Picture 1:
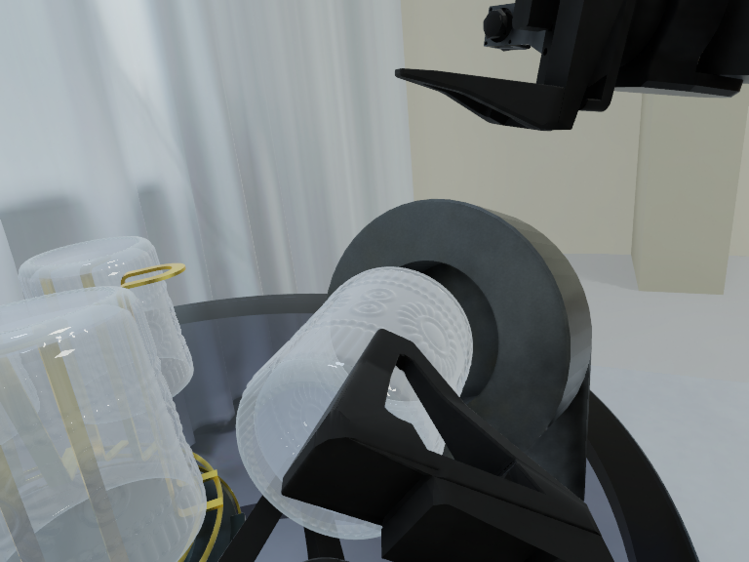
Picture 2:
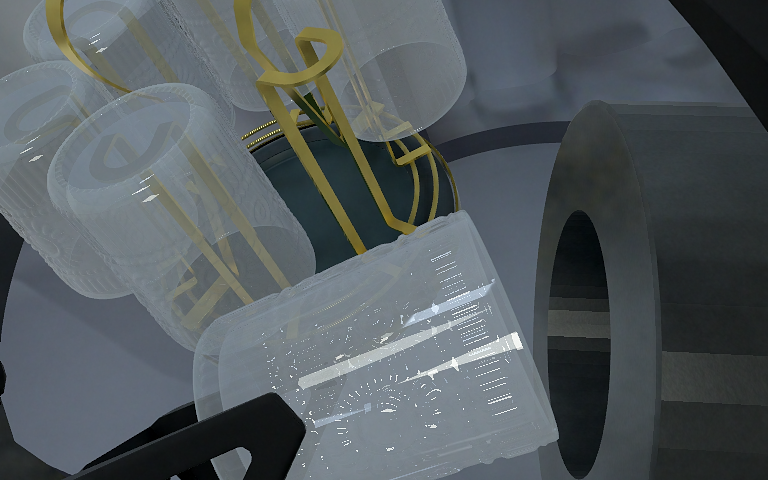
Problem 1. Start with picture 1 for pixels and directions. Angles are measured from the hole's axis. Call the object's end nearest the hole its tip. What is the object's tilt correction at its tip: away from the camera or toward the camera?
The tip needs 13° toward the camera.

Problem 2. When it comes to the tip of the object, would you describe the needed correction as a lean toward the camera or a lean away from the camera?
Toward

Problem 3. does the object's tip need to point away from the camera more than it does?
no

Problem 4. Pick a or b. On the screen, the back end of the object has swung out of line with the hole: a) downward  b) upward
a

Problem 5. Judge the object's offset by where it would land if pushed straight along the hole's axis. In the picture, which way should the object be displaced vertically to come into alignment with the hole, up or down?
Down

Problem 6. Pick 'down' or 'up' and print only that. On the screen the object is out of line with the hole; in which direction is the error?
up

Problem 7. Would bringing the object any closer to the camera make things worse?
No

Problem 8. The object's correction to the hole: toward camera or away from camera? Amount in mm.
Toward camera, 5.8 mm.
